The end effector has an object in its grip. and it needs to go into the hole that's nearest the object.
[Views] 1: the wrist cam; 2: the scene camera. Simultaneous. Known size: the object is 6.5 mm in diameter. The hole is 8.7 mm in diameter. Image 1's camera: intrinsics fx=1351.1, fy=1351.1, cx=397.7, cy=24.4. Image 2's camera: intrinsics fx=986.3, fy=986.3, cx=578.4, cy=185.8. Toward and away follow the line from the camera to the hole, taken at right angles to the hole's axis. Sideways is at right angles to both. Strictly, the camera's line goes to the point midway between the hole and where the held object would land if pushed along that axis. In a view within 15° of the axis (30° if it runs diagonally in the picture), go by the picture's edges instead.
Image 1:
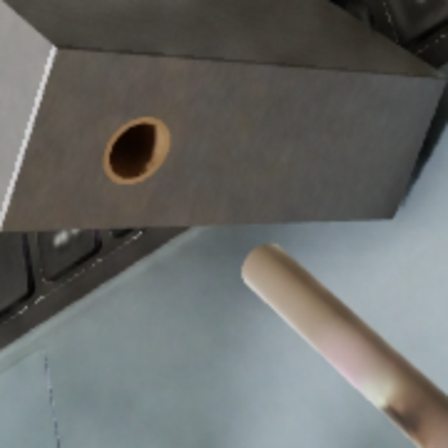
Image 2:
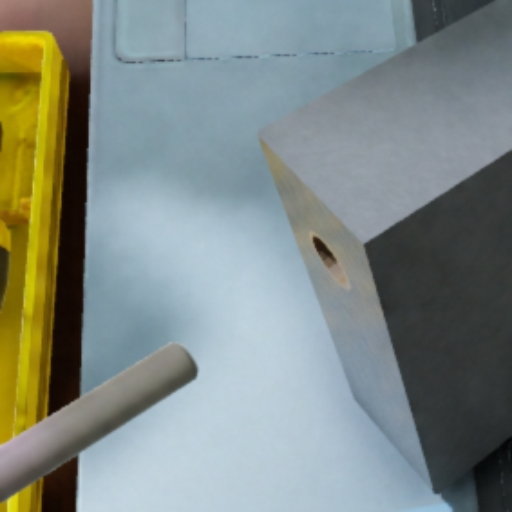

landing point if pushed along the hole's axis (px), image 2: (322, 271)
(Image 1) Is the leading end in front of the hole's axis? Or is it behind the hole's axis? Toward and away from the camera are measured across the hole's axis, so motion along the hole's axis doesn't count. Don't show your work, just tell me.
behind
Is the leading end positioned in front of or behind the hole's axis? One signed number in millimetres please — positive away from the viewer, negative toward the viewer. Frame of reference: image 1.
8.7
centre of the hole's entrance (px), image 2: (329, 260)
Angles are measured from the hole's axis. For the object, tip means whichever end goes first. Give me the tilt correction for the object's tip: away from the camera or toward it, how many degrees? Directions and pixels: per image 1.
Toward the camera, 5°
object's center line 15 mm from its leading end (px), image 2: (91, 418)
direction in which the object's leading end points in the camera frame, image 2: [0.71, -0.48, 0.51]
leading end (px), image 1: (259, 261)
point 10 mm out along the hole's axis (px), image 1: (174, 184)
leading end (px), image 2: (190, 356)
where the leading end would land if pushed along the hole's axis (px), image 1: (169, 180)
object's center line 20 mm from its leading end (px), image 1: (343, 338)
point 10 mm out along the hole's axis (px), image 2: (270, 298)
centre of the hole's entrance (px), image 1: (137, 150)
